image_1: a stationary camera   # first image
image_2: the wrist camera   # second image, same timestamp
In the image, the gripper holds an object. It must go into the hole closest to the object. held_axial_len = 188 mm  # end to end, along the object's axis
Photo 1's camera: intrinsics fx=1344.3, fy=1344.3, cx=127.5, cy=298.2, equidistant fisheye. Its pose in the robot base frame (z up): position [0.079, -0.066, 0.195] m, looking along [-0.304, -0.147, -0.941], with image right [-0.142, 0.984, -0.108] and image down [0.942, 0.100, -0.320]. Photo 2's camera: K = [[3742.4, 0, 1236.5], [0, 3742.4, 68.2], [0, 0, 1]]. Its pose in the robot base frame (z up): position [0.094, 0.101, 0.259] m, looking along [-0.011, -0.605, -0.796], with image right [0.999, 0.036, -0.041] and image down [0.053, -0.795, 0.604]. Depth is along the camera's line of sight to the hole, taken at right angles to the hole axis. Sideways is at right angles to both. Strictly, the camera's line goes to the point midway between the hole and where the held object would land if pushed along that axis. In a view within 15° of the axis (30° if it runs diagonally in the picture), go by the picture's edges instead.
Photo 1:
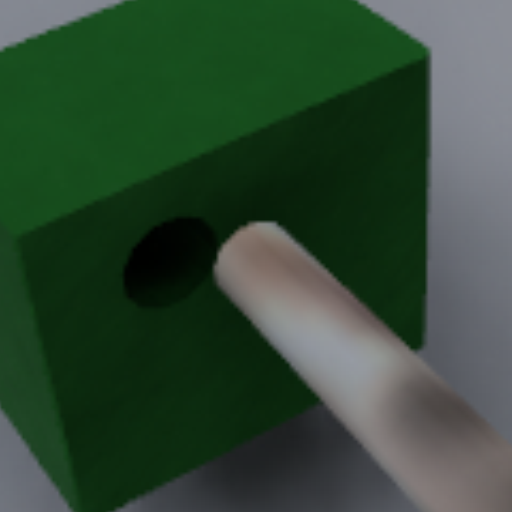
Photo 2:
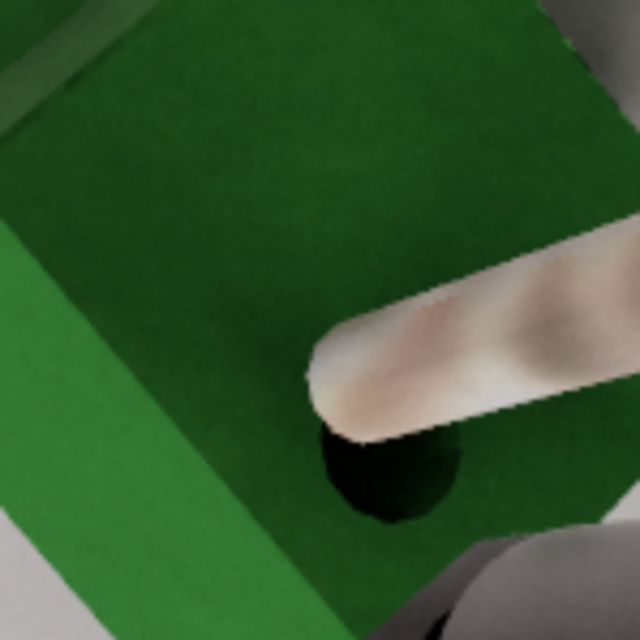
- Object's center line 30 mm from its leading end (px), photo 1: [438, 449]
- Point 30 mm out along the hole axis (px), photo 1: [344, 446]
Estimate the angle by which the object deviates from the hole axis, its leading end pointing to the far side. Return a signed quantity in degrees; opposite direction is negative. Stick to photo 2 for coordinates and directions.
-1
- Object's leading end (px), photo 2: [363, 381]
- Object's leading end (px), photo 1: [250, 257]
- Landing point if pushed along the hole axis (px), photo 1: [220, 227]
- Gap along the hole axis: 5.8 mm
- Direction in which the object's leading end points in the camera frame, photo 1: [-0.48, -0.56, 0.67]
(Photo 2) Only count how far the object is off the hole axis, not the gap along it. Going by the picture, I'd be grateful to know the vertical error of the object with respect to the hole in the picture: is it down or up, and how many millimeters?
Up, 4.8 mm
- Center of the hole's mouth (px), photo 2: [391, 444]
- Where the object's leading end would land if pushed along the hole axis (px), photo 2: [323, 393]
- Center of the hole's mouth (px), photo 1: [170, 263]
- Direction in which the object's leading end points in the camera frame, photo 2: [-0.67, 0.22, 0.71]
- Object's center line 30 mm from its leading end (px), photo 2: [606, 304]
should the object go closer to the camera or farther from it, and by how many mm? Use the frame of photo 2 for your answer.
farther from the camera, 4.1 mm
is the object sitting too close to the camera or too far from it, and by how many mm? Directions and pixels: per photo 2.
too close to the camera, 4.1 mm
